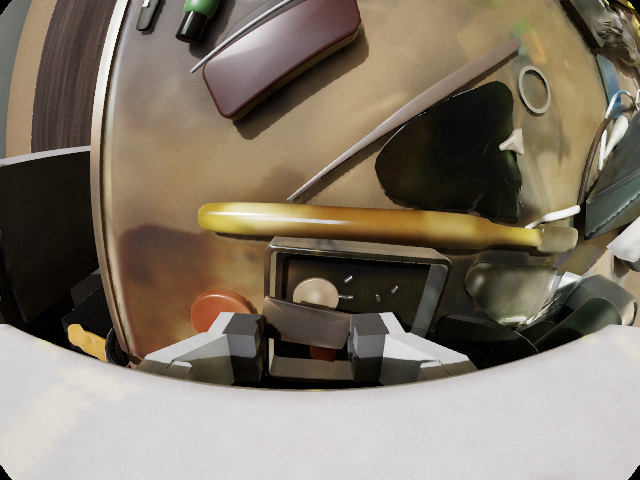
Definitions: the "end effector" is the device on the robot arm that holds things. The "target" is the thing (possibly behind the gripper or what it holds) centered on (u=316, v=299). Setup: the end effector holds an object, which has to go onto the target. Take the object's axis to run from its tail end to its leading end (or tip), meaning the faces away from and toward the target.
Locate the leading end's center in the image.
(306, 323)
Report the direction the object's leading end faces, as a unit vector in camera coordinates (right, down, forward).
[-0.04, -0.28, 0.96]
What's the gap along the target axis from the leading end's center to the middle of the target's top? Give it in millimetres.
24.1 mm
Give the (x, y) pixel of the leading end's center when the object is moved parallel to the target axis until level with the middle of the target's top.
(307, 288)
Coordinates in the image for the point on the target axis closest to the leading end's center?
(317, 335)
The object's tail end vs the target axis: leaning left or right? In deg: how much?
right, 1 deg
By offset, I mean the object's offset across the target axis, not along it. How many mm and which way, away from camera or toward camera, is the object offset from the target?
5.7 mm toward the camera.
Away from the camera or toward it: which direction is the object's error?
Toward the camera.
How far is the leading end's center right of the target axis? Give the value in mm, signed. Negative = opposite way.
-3.7
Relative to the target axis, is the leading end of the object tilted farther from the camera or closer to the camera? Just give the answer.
farther
